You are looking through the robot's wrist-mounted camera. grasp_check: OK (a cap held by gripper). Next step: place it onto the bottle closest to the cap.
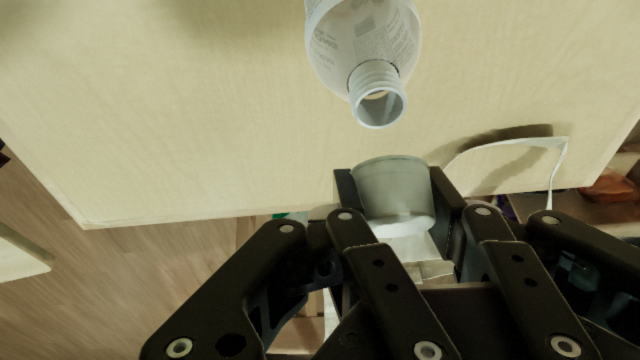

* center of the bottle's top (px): (380, 108)
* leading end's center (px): (388, 172)
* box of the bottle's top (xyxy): [353, 86, 406, 128]
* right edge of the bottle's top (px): (406, 101)
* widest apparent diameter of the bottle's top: 54 px
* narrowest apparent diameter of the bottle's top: 41 px
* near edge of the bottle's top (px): (375, 87)
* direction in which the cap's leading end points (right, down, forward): [-0.04, -0.91, 0.40]
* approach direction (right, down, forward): [-0.06, -0.75, 0.65]
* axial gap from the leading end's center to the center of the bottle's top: 39.4 mm
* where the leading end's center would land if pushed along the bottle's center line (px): (373, 110)
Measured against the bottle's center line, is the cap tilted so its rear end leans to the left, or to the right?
left
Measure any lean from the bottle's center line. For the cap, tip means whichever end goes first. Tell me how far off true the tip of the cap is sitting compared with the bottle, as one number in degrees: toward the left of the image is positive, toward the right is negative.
-6°
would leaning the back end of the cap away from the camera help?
no
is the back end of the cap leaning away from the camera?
yes
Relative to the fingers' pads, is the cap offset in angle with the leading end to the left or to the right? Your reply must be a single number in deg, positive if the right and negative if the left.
0
